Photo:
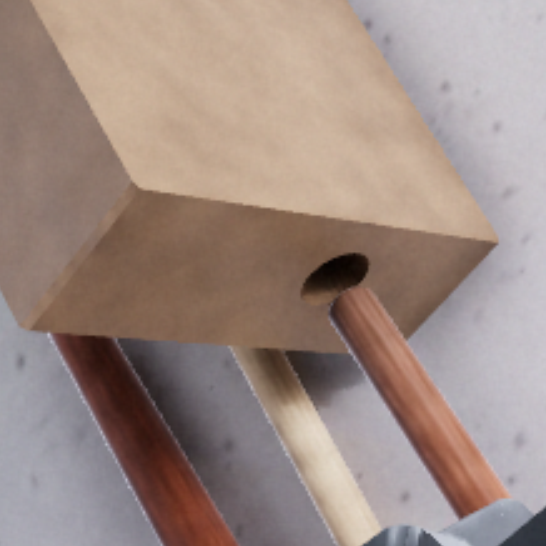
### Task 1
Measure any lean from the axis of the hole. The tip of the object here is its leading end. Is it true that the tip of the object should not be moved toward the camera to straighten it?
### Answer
Yes

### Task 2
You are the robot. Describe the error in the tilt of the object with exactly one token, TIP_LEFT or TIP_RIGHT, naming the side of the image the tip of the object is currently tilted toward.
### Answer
TIP_LEFT

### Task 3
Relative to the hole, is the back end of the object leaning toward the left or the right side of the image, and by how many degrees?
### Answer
Toward the right side, 2 degrees

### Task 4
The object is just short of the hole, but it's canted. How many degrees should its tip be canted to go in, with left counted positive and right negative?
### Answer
-2°
